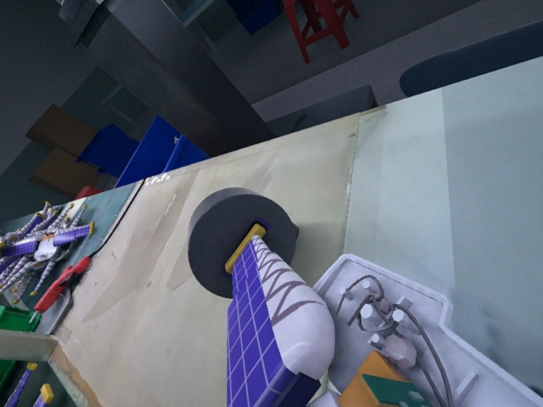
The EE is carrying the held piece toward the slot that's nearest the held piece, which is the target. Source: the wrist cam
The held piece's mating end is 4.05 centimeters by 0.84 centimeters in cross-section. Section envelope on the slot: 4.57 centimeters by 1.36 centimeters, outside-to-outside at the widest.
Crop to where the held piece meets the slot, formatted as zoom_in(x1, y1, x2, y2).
zoom_in(130, 137, 400, 407)
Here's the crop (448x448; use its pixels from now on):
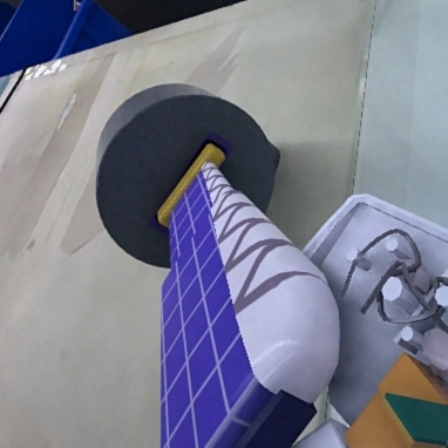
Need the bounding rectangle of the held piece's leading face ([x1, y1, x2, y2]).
[155, 141, 222, 221]
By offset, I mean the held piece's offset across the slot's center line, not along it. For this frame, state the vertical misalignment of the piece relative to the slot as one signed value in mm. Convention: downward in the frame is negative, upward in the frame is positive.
+3.2 mm
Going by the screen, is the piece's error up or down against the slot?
The error is up on the screen.
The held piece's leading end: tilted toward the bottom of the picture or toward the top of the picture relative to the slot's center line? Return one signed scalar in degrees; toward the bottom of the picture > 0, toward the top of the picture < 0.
-0.8
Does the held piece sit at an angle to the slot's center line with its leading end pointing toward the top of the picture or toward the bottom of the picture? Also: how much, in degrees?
0.8° up
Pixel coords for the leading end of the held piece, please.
(189, 181)
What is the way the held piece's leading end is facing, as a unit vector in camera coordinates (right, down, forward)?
[-0.22, -0.19, 0.96]
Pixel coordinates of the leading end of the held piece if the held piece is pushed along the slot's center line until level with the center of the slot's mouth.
(187, 178)
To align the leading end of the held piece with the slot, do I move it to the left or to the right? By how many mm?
1.9 mm right
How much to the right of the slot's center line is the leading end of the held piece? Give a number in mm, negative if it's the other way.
-1.9
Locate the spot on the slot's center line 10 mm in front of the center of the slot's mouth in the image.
(196, 192)
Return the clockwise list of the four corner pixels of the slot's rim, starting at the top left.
(207, 136), (230, 151), (176, 232), (152, 219)
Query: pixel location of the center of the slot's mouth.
(191, 184)
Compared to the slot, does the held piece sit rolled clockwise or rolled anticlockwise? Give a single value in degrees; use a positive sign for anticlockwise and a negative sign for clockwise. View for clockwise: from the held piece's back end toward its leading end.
-1.8
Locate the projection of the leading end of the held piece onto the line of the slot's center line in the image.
(193, 187)
